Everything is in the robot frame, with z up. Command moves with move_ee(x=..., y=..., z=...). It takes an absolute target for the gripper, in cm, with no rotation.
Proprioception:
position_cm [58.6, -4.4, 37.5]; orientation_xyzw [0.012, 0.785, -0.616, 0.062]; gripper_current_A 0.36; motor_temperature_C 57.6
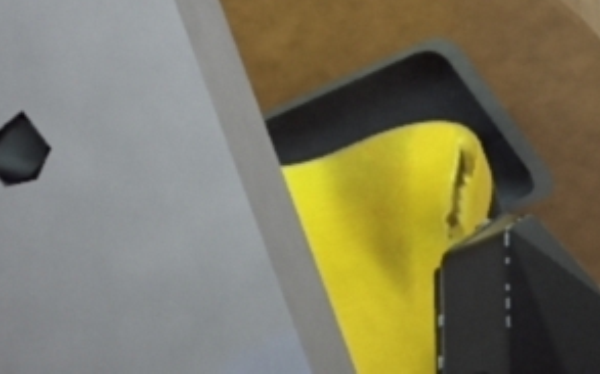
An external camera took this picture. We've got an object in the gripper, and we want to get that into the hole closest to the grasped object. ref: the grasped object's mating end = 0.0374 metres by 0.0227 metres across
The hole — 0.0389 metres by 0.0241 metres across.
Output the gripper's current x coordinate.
58.6
